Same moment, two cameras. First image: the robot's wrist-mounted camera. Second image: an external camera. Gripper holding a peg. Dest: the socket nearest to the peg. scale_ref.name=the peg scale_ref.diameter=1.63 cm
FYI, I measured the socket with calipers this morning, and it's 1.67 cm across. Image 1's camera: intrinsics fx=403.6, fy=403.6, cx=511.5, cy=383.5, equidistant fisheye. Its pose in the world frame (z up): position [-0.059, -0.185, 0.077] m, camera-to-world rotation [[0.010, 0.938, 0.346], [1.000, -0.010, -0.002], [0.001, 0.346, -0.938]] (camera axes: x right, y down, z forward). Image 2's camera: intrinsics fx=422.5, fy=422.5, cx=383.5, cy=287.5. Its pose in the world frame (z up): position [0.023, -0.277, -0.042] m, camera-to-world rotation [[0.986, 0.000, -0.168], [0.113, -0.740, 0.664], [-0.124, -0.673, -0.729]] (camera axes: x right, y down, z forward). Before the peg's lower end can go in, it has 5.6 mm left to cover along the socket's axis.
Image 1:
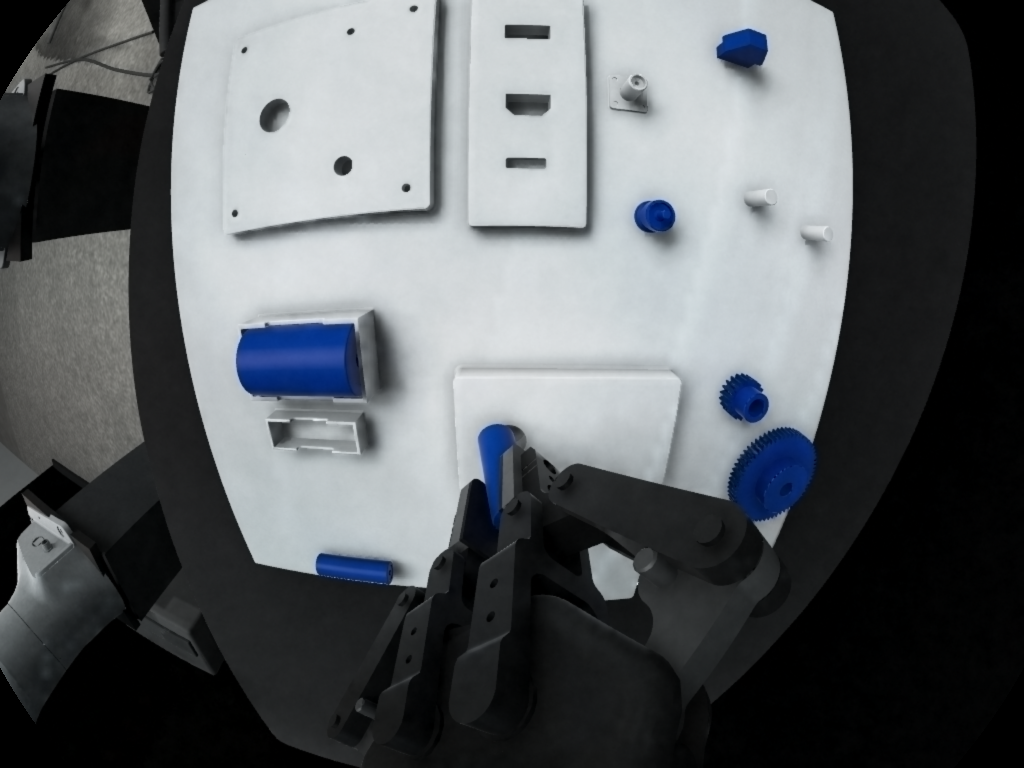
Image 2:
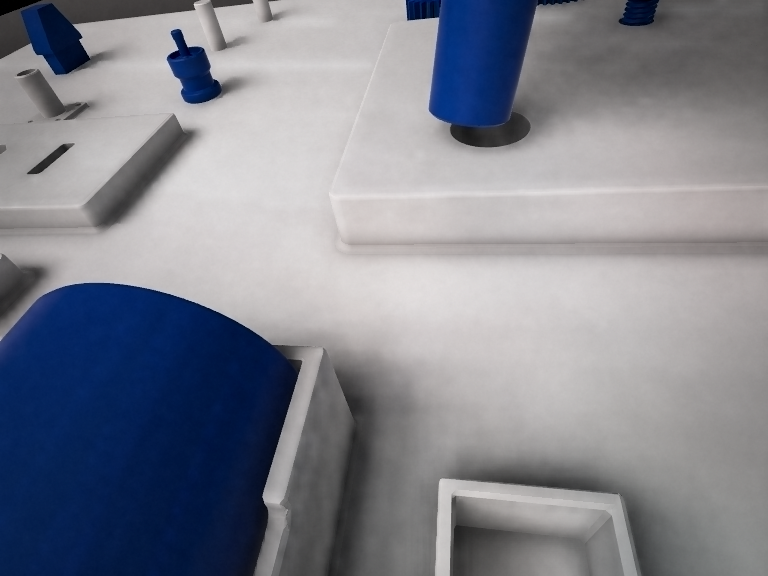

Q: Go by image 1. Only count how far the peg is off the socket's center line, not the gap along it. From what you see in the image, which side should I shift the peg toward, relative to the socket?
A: The right
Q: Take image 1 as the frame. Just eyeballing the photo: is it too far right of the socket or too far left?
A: It's too far left.
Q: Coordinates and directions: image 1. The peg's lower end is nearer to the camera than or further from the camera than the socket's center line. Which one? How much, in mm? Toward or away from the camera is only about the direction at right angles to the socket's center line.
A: 4.4 mm nearer
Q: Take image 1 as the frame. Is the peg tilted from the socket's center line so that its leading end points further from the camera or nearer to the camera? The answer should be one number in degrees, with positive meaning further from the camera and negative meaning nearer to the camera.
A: -9
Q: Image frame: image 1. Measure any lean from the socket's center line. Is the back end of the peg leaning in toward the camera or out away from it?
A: away
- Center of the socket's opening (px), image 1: [508, 441]
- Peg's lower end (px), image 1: [495, 438]
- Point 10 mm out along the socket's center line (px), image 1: [508, 452]
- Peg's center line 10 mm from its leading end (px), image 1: [499, 452]
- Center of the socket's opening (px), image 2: [489, 126]
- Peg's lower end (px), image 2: [468, 114]
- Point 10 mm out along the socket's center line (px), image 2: [492, 79]
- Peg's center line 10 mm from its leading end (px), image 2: [478, 59]
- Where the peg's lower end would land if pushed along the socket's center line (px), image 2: [467, 140]
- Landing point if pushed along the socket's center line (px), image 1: [496, 432]
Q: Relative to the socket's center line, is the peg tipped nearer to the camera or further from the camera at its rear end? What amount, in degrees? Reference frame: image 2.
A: 10° further
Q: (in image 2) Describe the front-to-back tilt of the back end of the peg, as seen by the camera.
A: Leaning away from the camera
